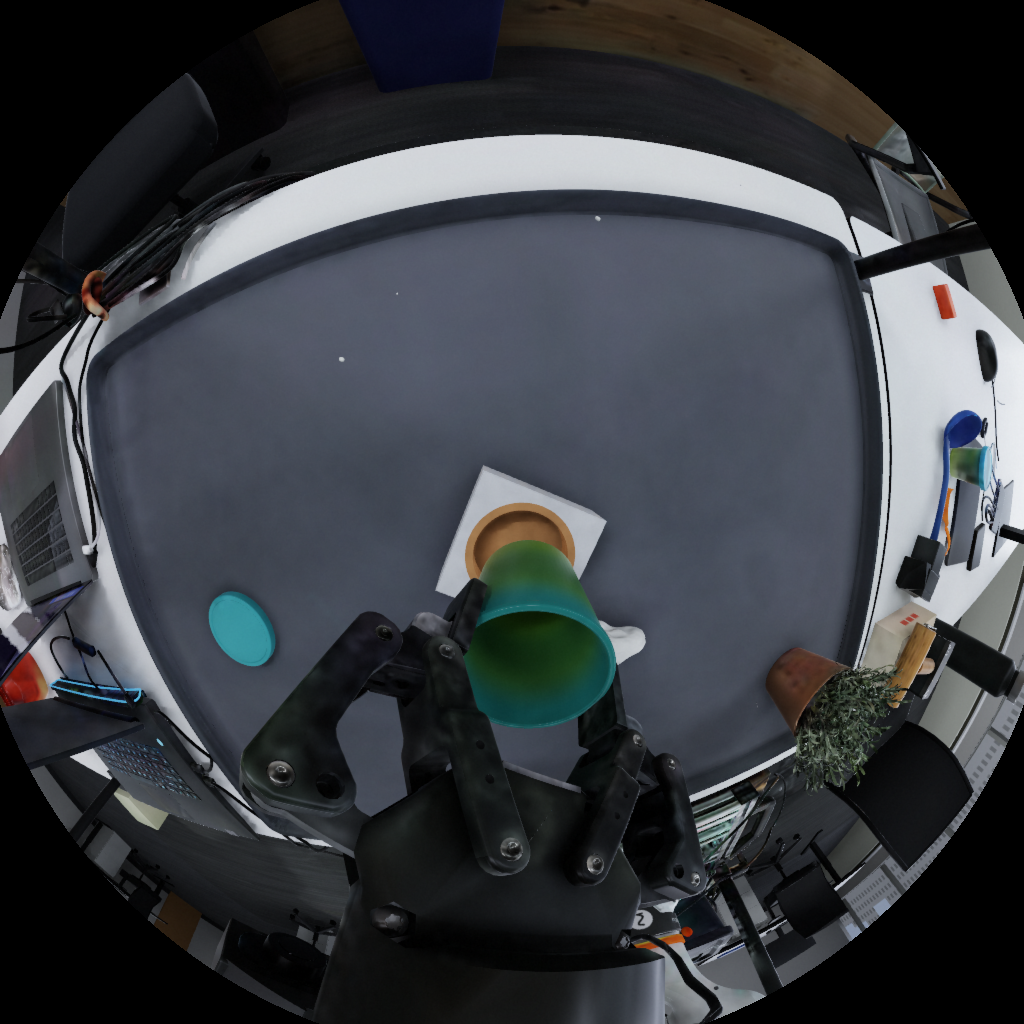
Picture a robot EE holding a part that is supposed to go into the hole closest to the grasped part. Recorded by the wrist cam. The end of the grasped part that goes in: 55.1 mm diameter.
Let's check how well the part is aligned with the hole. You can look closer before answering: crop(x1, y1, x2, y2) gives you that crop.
crop(380, 440, 680, 740)
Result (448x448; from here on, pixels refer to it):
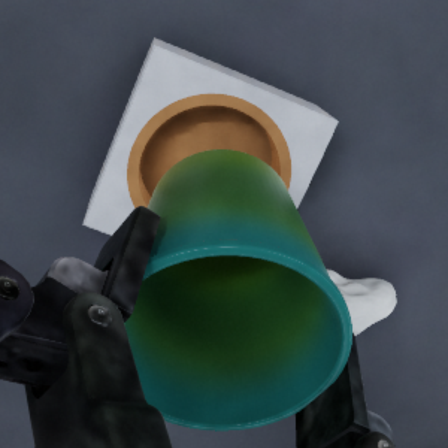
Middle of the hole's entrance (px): (210, 175)
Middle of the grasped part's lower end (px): (220, 211)
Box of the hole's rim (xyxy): [138, 105, 280, 240]
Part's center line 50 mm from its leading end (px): (222, 292)
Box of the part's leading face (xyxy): [151, 147, 289, 267]
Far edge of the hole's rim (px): (228, 237)
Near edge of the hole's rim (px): (190, 108)
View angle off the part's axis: 29°
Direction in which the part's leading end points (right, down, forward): [0.02, -0.31, 0.95]
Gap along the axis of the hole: 28.0 mm
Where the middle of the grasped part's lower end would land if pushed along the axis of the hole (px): (213, 186)
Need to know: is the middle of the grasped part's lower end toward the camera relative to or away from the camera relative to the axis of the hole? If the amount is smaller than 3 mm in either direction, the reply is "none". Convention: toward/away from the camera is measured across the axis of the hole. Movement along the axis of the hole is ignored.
Away
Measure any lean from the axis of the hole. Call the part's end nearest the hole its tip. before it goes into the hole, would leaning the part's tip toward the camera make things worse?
yes
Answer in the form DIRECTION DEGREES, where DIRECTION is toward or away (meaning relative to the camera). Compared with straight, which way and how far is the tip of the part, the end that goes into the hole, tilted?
toward 5
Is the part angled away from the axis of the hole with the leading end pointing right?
Yes
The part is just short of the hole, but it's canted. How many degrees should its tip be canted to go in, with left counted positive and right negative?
+7°
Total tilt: 9°
